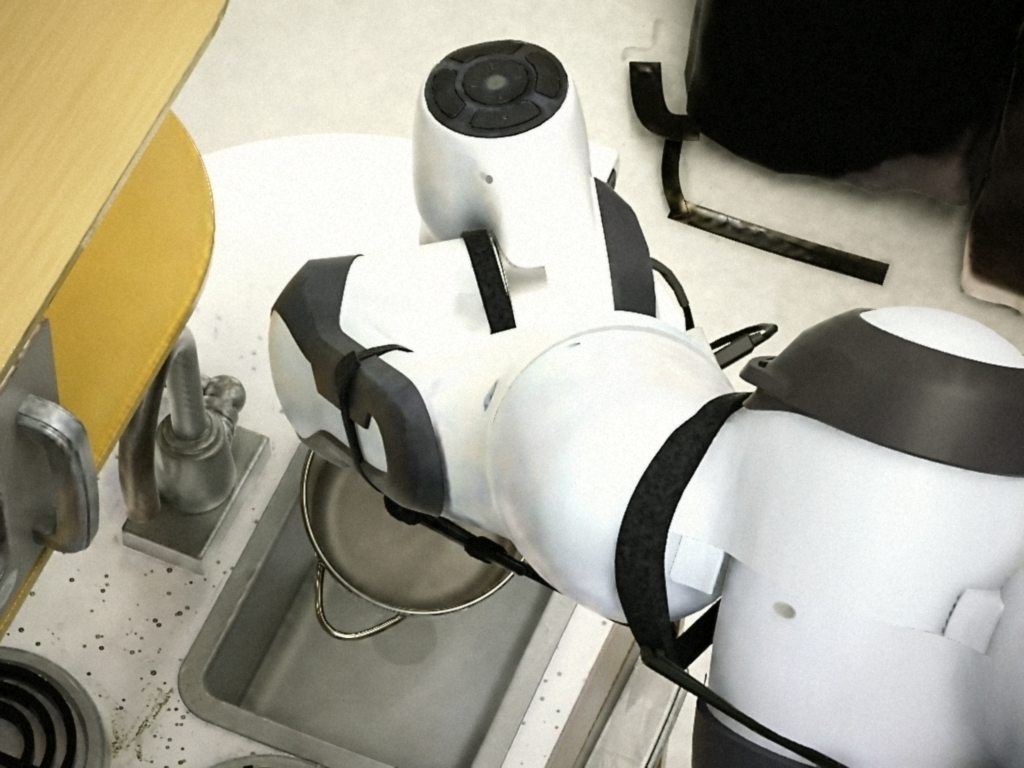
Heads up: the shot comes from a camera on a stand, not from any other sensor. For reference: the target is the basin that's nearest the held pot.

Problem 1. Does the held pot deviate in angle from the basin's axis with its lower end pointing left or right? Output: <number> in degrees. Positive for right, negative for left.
-2.7

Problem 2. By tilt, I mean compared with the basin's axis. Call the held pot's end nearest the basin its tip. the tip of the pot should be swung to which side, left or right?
right

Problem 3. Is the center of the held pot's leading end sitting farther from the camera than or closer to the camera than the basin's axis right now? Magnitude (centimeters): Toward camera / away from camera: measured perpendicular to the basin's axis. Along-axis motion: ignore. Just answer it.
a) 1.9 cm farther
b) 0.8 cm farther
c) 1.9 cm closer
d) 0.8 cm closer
b

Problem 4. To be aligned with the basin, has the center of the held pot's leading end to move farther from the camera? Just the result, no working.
no

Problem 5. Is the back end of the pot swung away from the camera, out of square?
No
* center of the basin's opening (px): [407, 578]
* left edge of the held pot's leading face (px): [321, 517]
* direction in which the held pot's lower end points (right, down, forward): [-0.07, 0.24, 0.97]
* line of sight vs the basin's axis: 31.2°
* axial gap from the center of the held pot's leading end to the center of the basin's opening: 5.0 cm
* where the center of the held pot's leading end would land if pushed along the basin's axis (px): [415, 566]
